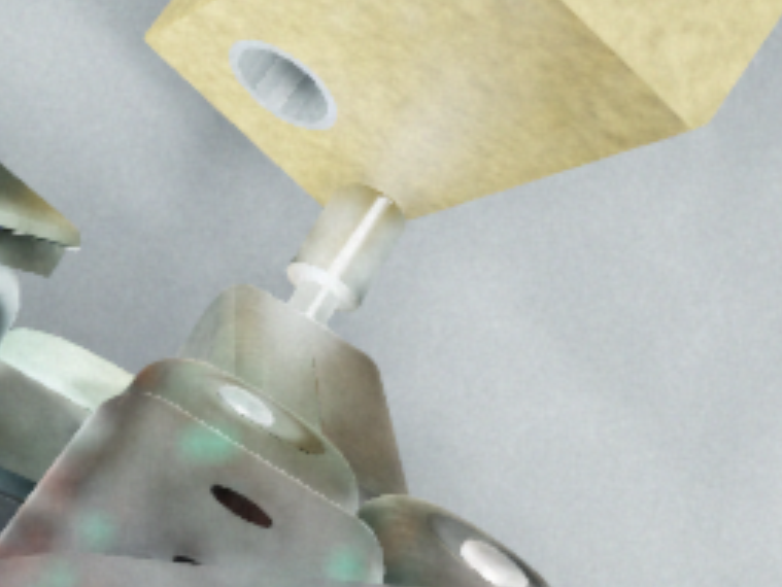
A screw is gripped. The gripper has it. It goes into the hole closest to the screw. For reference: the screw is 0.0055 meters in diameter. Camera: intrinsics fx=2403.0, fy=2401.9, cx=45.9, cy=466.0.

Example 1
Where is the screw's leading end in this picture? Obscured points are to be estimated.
[373, 205]
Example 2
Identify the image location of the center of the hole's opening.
[282, 85]
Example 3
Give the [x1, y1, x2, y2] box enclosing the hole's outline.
[238, 47, 327, 122]
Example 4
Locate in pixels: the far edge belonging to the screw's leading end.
[362, 218]
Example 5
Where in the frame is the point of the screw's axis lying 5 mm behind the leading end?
[338, 262]
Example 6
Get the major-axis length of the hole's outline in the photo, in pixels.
106 px
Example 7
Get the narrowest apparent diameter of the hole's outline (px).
49 px
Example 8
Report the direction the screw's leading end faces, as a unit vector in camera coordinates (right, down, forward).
[0.52, -0.81, 0.27]
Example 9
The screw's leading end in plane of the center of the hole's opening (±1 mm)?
yes
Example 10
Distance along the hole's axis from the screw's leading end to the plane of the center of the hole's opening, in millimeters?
0.8 mm
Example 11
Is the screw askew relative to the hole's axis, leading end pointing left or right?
left
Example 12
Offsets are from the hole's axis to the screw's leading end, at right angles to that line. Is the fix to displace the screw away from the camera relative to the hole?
No
